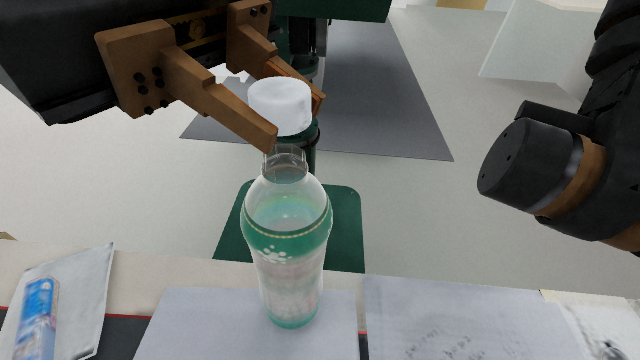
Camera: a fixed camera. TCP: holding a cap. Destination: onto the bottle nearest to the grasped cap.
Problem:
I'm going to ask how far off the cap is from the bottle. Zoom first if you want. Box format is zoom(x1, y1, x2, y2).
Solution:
zoom(190, 80, 340, 230)
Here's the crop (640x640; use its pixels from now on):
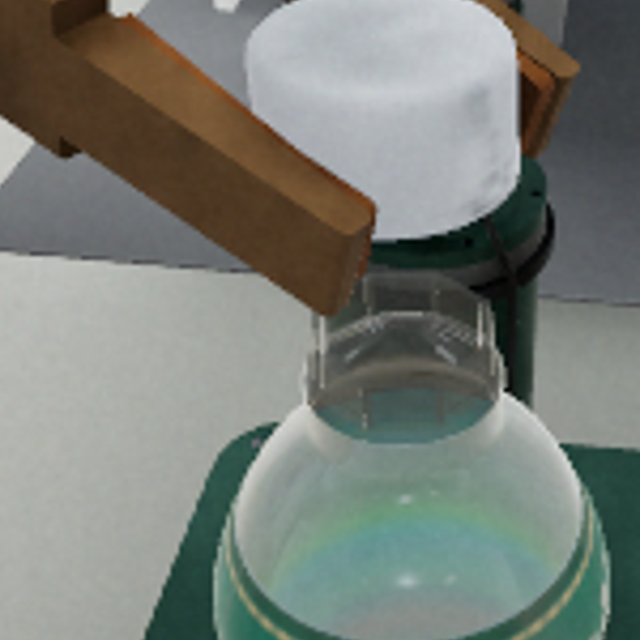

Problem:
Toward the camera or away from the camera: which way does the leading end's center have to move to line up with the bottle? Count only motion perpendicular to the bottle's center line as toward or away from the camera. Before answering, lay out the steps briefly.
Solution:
Leading end at (391, 167), bottle at (401, 325)
Gap along the axis ≈ 20.2 mm
Pushed straight on, it lands at (399, 302)
Its miss has a component of 23.4 px away from the camera
Scale that way ≈ 4.86 px/mm
Offset = 23.4 / 4.86 = 4.8 mm
=> toward

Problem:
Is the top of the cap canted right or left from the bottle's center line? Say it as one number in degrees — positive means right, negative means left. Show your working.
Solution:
Leading end at (391, 167)
10 mm back along its center line: (385, 89)
If it were straight, that would be at (386, 88)
The difference has a component of 1.0 px left
At about 9.03 px/mm, that's 1.0 / 9.03 = 0.1 mm
Its top leans asin(0.1 / 10) = 1° that way, so its leading end points right
=> -1

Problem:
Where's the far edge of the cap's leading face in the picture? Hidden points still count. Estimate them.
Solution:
(387, 103)

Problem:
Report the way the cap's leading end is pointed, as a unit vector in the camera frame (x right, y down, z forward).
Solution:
[-0.04, 0.71, 0.70]

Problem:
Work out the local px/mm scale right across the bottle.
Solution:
7.9
